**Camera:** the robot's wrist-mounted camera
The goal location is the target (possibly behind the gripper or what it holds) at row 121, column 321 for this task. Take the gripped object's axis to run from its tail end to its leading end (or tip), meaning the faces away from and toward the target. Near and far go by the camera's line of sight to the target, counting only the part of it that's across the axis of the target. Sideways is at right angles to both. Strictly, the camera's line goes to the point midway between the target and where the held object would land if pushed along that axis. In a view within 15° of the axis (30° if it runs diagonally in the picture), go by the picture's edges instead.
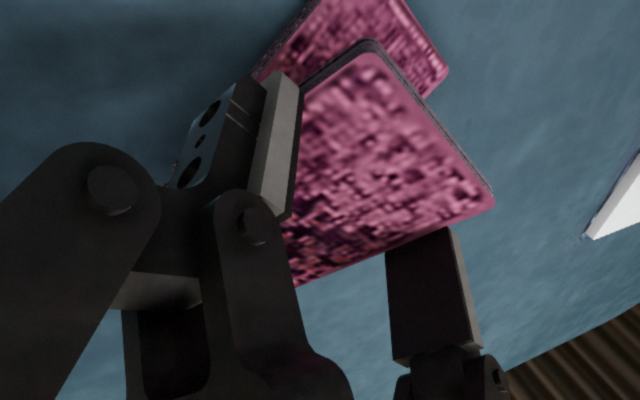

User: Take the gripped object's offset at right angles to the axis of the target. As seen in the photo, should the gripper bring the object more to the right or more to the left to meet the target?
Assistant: It should bring it more to the right.

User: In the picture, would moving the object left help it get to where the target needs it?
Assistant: No

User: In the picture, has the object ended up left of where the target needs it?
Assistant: Yes

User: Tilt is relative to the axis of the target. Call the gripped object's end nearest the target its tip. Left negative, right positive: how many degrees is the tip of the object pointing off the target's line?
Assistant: 26.8°
